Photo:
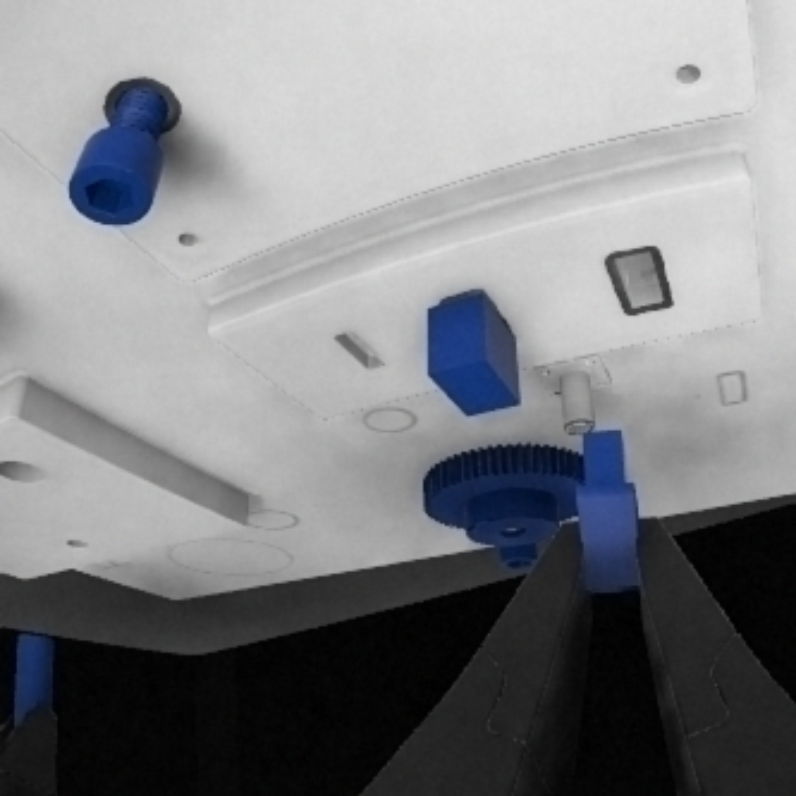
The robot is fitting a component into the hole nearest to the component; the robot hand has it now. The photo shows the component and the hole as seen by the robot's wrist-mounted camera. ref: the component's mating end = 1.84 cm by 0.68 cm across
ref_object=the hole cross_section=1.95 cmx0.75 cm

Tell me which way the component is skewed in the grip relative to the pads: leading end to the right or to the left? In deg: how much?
0 deg

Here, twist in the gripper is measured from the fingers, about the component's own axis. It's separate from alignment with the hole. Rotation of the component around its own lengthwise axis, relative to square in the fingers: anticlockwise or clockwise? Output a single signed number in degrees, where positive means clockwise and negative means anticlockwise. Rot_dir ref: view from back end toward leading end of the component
-1

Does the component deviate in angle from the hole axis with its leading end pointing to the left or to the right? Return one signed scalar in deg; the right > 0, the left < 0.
4

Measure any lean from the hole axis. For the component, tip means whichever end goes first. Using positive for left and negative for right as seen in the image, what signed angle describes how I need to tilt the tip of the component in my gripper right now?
4°

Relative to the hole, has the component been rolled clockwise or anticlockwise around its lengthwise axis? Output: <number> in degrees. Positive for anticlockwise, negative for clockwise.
-8

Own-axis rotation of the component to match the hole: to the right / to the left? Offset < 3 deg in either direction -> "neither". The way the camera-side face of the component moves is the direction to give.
left

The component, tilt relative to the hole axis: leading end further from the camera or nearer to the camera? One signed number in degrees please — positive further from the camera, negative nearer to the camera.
-7

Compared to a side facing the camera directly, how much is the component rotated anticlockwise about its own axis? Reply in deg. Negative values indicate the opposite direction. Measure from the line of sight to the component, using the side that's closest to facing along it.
3
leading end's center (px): [605, 445]
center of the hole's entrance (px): [640, 282]
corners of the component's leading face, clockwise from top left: [582, 432], [621, 429], [626, 457], [592, 460]
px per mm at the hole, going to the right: 4.8
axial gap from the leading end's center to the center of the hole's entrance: 35.9 mm
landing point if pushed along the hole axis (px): [585, 288]
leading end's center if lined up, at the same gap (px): [667, 438]
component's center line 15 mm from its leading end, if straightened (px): [615, 522]
